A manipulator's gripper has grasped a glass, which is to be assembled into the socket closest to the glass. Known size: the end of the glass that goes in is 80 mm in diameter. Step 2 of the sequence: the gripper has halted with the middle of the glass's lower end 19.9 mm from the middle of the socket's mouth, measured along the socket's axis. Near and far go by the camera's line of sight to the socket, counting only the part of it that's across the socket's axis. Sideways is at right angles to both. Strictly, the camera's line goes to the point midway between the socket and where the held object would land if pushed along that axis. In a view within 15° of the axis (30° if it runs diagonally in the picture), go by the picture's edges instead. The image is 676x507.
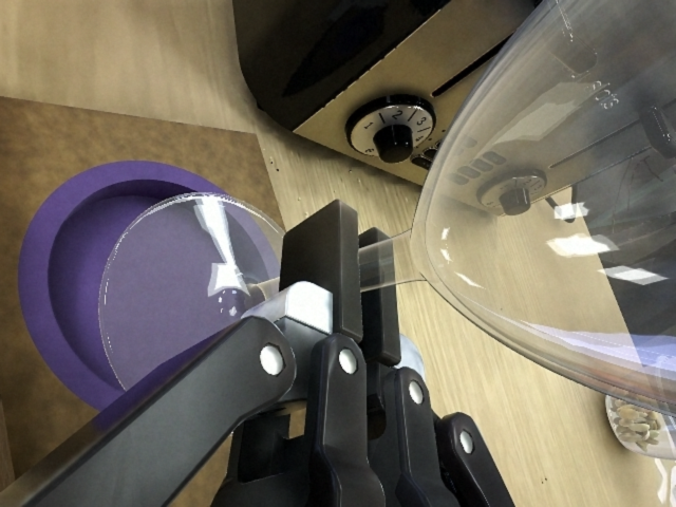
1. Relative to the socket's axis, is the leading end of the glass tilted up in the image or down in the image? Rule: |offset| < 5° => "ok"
Up
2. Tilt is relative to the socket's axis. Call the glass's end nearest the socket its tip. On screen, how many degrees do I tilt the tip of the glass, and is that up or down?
7°, down
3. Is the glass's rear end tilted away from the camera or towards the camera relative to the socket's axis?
Towards
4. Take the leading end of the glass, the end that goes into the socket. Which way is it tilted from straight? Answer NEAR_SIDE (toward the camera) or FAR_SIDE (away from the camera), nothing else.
FAR_SIDE
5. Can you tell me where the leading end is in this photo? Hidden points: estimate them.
(223, 309)
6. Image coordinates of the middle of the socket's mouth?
(177, 284)
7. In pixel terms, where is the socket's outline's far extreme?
(253, 241)
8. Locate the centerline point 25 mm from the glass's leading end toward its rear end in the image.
(268, 297)
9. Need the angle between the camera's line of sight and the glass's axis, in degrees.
33
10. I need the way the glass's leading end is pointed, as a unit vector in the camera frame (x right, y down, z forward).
[-0.69, 0.22, 0.69]
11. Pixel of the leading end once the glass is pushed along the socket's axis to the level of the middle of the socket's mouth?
(193, 325)
